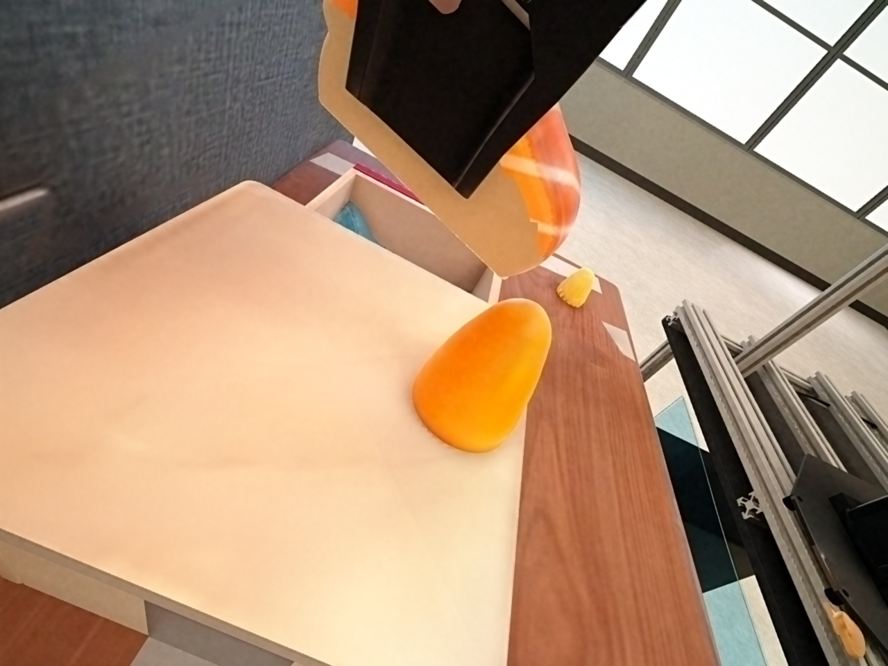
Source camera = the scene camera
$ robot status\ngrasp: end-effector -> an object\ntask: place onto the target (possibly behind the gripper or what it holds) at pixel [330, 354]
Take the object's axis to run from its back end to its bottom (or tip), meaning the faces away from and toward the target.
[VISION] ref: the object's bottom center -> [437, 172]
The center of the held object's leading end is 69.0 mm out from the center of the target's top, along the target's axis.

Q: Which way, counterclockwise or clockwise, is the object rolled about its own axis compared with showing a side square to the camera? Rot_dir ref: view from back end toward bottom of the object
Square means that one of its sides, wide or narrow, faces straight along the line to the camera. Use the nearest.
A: counterclockwise
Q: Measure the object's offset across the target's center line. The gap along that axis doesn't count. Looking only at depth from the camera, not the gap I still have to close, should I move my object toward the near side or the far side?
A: Toward the far side.
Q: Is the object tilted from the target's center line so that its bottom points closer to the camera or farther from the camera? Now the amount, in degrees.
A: 10 deg farther
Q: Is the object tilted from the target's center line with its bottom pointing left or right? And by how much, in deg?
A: 16 deg left
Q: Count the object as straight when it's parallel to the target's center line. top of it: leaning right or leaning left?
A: right
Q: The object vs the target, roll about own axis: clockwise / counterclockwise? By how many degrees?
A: 1 deg clockwise
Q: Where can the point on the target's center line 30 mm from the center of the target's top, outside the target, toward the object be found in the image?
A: [356, 284]
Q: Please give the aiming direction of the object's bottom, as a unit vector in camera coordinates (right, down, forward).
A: [-0.63, 0.42, 0.66]
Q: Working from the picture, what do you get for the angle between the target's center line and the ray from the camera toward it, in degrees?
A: 42
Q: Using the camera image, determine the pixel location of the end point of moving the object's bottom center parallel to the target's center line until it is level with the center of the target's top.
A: [350, 369]
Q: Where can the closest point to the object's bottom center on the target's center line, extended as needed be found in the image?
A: [406, 152]
